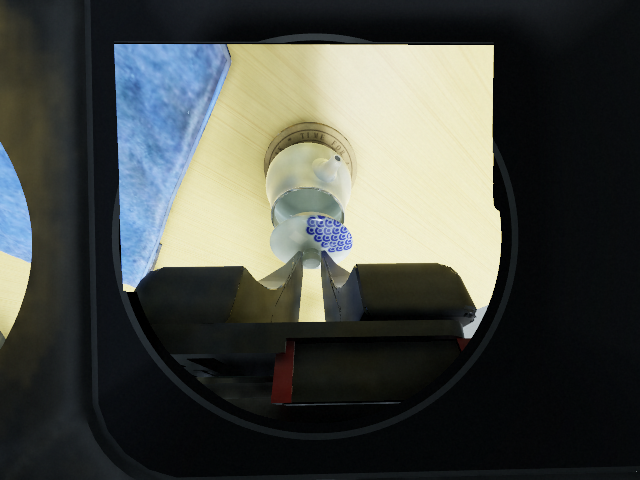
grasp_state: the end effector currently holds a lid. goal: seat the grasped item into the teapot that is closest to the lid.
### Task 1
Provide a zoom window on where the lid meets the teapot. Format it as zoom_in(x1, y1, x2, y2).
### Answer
zoom_in(240, 150, 380, 290)
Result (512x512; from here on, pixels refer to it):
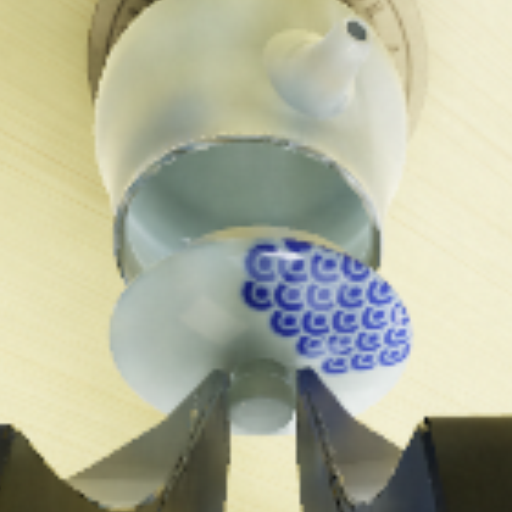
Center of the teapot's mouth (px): (248, 255)
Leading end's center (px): (261, 311)
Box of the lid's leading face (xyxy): [144, 222, 379, 382]
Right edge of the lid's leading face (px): (378, 314)
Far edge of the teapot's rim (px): (247, 344)
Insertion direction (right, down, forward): [-0.02, -0.70, 0.72]
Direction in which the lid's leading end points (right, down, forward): [-0.01, -0.75, 0.66]
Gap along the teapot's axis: 15.4 mm
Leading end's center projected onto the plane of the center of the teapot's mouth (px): (262, 266)
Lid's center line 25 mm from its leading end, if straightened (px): (261, 398)

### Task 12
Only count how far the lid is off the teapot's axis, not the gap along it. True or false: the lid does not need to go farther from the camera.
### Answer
True

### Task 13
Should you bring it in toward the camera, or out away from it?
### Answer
In toward the camera

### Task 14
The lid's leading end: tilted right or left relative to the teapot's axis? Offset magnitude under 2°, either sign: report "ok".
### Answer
ok

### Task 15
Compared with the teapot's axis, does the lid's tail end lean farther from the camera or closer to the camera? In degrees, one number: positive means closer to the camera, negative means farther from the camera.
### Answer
-5

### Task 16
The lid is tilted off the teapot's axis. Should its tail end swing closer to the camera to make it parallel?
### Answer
Yes
